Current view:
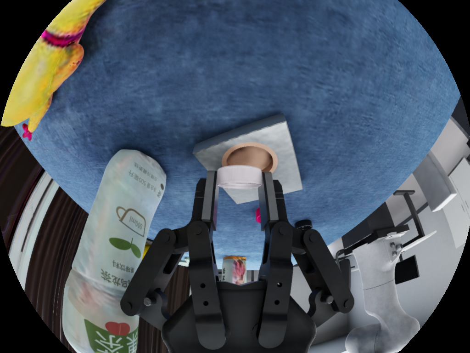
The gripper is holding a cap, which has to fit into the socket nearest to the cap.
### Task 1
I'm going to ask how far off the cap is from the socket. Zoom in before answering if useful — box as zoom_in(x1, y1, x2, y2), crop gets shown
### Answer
zoom_in(180, 110, 310, 240)
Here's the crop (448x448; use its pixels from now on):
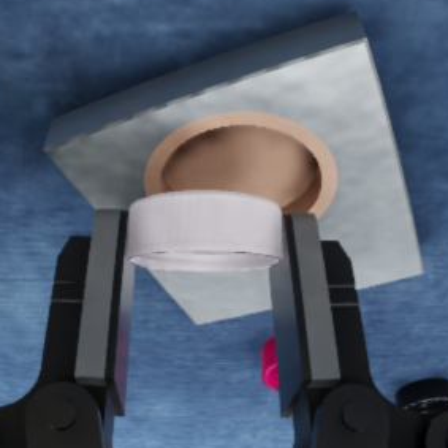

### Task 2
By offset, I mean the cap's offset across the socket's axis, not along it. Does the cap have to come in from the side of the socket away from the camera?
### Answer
No

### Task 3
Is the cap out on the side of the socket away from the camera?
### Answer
No

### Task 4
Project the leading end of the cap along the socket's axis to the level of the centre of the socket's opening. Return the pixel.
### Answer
[205, 177]

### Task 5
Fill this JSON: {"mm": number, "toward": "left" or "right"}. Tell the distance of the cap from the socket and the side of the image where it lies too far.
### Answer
{"mm": 8, "toward": "left"}

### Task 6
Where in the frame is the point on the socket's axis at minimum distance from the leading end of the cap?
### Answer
[242, 217]

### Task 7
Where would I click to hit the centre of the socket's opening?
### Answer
[241, 187]

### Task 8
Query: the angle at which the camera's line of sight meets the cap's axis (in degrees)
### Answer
77

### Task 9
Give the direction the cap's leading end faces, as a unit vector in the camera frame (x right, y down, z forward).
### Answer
[0.01, -0.98, 0.19]

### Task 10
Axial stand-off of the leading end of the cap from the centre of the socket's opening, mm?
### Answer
9 mm

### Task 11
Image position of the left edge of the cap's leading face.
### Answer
[129, 208]

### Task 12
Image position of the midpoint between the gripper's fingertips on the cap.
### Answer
[204, 259]

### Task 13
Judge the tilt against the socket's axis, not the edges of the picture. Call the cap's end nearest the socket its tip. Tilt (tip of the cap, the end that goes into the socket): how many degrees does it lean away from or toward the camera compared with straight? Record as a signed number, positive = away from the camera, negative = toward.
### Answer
-29°

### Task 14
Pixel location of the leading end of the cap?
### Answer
[204, 207]
